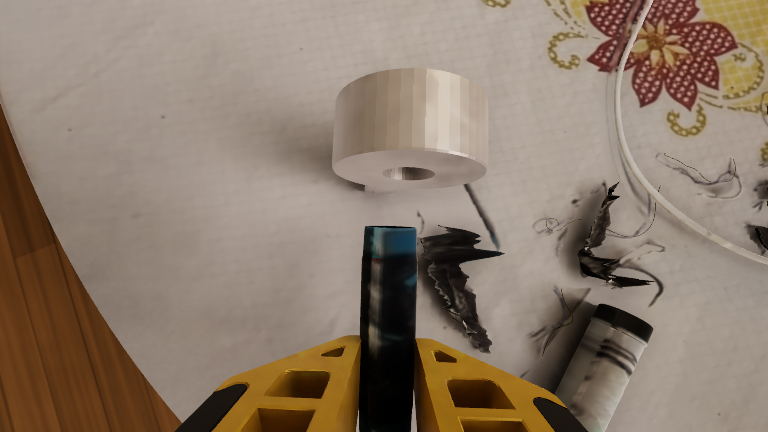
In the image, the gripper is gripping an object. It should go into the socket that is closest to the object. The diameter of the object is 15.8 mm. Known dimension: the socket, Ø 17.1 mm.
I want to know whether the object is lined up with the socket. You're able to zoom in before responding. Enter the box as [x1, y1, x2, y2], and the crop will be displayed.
[180, 42, 570, 432]
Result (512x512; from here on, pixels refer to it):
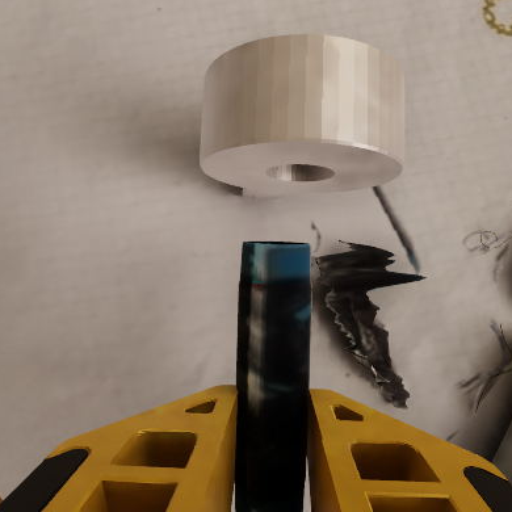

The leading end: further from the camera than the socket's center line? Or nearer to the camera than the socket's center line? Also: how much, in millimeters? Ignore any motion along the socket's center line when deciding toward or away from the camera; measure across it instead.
10.5 mm nearer

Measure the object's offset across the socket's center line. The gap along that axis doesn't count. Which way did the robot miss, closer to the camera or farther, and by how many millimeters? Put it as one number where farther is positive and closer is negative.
-10.5 mm

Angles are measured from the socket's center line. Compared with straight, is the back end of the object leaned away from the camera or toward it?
Away from the camera

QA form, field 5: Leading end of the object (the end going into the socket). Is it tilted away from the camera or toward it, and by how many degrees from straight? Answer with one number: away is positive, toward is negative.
-7.1°
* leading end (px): x=276, y=242
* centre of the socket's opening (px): x=299, y=173
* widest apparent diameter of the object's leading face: 69 px
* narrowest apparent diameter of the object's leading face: 3 px
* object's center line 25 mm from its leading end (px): x=273, y=358
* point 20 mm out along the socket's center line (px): x=297, y=255
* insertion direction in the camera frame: [0.04, -0.99, 0.11]
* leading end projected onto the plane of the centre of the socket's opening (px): x=279, y=161
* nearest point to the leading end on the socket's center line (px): x=297, y=246
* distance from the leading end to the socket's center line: 11.6 mm
